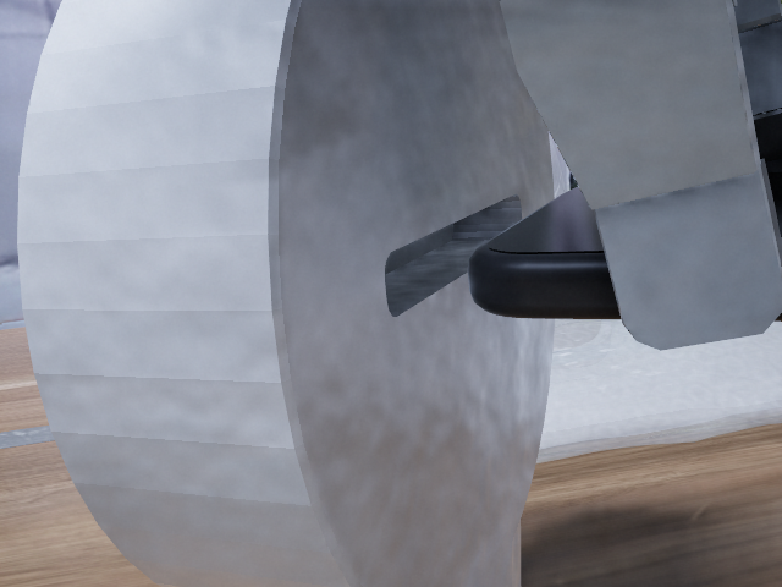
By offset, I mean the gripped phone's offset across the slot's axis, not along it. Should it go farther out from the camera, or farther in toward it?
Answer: Farther out from the camera, 6.0 mm.

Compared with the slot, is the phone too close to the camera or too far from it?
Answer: Too close

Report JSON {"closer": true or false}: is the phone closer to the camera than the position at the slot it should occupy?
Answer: {"closer": true}

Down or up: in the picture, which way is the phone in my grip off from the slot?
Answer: up

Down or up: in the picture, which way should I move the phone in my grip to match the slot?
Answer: down
